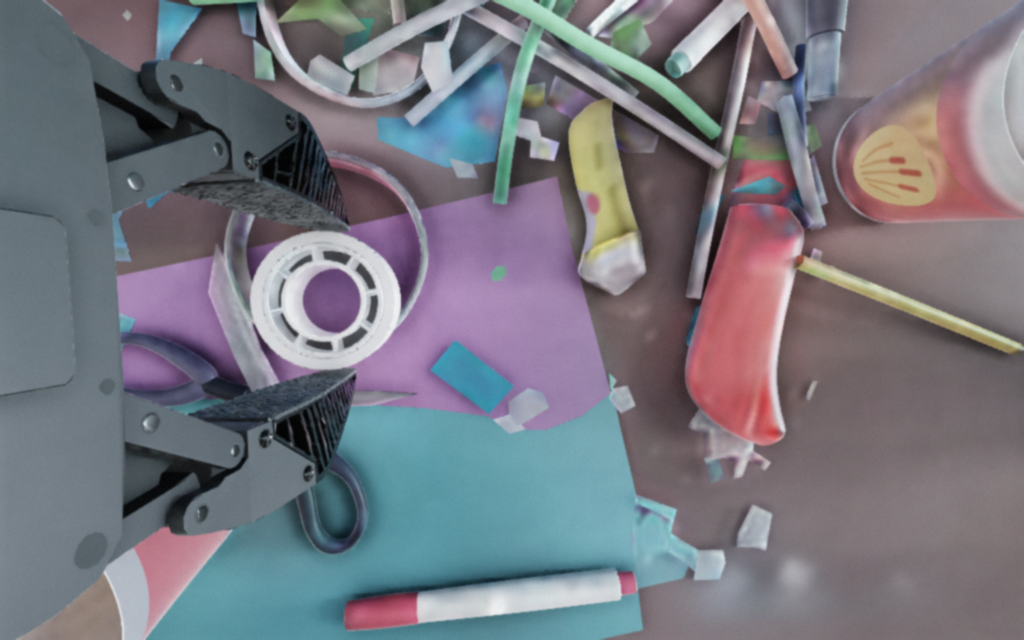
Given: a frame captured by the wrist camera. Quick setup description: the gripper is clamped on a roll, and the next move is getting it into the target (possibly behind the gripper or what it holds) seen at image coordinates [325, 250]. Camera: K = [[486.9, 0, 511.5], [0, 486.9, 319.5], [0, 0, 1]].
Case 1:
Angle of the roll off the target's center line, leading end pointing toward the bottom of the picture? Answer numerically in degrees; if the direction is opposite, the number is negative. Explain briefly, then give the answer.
Leading end at (336, 300)
20 mm back along its center line: (324, 300)
If it were straight, that would be at (319, 300)
The difference has a component of 0.8 px toward the top of the picture
At about 2.69 px/mm, that's 0.8 / 2.69 = 0.3 mm
Its tail end leans asin(0.3 / 20) = 1° that way, so its leading end points toward the bottom of the picture
=> 1
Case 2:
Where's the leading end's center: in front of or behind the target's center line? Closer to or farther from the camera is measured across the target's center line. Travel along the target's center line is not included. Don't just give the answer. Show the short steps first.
Leading end at (336, 300), target at (325, 250)
Gap along the axis ≈ 8.8 mm
Pushed straight in, it lands at (343, 300)
Its miss has a component of 24.4 px toward the viewer
Scale that way ≈ 2.36 px/mm
Offset = 24.4 / 2.36 = 10.3 mm
=> in front
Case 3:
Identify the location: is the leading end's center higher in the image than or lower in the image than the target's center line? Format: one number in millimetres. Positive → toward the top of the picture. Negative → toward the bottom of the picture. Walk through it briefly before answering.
Leading end at (336, 300), target at (325, 250)
Gap along the axis ≈ 8.8 mm
Pushed straight in, it lands at (343, 300)
Its miss has a component of 46.6 px toward the bottom of the picture
Scale that way ≈ 2.33 px/mm
Offset = 46.6 / 2.33 = 20.0 mm
=> -20.0
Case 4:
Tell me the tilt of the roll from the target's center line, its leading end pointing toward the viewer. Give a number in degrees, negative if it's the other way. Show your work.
Leading end at (336, 300)
20 mm back along its center line: (324, 300)
If it were straight, that would be at (319, 300)
The difference has a component of 5.1 px toward the viewer
At about 2.73 px/mm, that's 5.1 / 2.73 = 1.9 mm
Its tail end leans asin(1.9 / 20) = 5° that way, so its leading end points away from the viewer
=> -5
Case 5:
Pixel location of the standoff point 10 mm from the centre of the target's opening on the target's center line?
(316, 248)
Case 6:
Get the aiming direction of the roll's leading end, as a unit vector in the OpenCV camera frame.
[-0.13, -0.04, 0.99]
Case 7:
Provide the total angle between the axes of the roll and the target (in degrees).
5 deg
